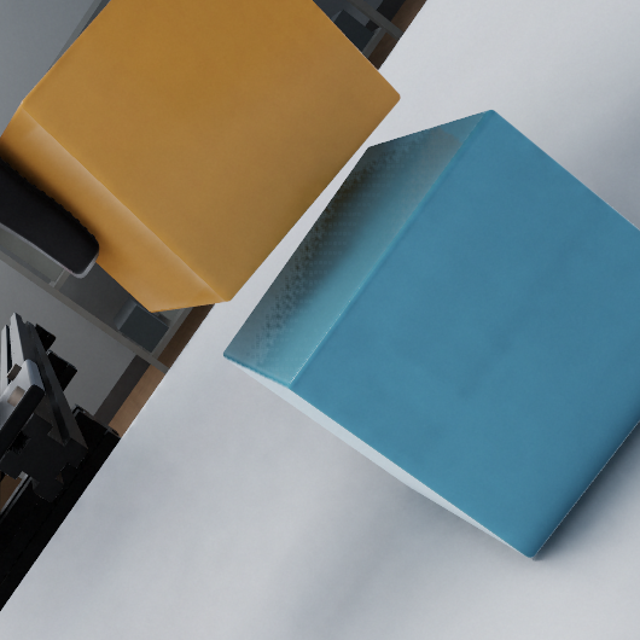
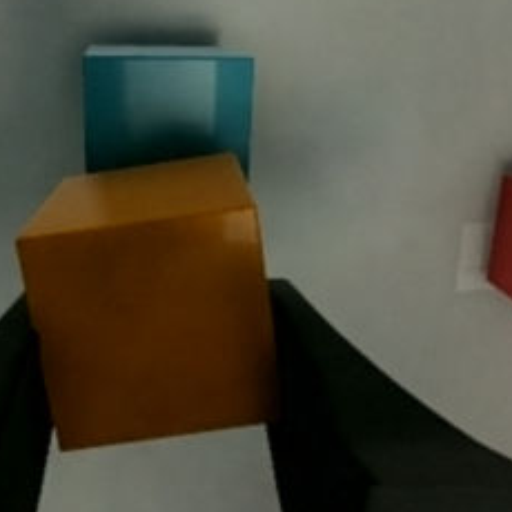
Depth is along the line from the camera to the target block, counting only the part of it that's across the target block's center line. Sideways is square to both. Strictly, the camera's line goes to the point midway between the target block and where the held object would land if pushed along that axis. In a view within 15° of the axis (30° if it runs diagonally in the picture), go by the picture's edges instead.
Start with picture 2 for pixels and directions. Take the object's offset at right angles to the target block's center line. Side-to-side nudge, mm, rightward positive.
9 mm
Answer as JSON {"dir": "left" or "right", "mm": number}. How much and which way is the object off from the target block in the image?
{"dir": "left", "mm": 9}
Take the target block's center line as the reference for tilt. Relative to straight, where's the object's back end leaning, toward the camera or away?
It's leaning toward the camera.
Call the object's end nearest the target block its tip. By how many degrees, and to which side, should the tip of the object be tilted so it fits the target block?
7° to the left
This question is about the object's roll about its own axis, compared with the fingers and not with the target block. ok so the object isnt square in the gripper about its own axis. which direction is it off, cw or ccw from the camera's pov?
ccw
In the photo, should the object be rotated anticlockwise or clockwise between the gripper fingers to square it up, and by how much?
It should be rotated 10° clockwise between the fingers.
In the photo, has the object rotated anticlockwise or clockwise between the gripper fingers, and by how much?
It has rotated 10° anticlockwise between the fingers.
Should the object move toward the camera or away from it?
toward
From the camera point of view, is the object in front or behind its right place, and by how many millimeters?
Behind, 22 mm
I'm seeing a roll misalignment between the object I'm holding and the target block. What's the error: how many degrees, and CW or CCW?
9° CCW
